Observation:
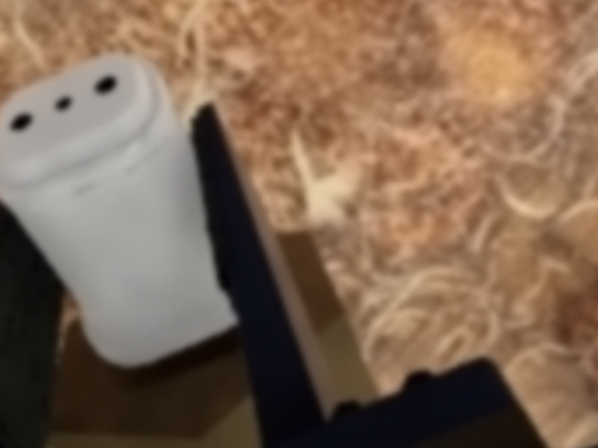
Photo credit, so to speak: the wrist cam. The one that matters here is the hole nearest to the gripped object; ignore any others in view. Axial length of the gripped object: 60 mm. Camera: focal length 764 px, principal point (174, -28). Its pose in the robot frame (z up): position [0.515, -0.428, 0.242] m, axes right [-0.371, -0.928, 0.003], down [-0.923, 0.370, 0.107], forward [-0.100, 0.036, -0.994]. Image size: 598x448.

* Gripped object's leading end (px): (174, 281)
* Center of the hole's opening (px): (189, 318)
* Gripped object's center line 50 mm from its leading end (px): (84, 137)
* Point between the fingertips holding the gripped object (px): (125, 203)
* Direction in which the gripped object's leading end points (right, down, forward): [0.36, 0.79, 0.50]
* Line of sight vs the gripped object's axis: 40°
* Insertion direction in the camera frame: [0.37, 0.92, 0.10]
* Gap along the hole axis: 9.8 mm
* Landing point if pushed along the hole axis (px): (189, 318)
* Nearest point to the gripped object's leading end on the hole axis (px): (173, 281)
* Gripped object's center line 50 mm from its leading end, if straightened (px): (92, 87)
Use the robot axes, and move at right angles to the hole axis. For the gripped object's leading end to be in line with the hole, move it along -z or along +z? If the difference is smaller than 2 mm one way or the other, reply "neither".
neither
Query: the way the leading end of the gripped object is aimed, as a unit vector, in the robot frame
[-0.91, -0.03, -0.42]
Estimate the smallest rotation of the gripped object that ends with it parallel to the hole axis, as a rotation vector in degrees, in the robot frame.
[0, 25, -2]
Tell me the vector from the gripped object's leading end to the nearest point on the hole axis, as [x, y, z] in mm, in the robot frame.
[0.0, 0.1, -0.2]
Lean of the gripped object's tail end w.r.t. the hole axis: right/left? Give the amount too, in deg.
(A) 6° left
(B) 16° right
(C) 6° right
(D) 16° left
A
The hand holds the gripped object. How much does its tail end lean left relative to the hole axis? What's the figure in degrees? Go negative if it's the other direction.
6
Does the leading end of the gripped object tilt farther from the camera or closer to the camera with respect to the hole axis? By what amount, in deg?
Farther, 24°
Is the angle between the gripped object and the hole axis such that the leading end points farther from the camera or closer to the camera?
Farther
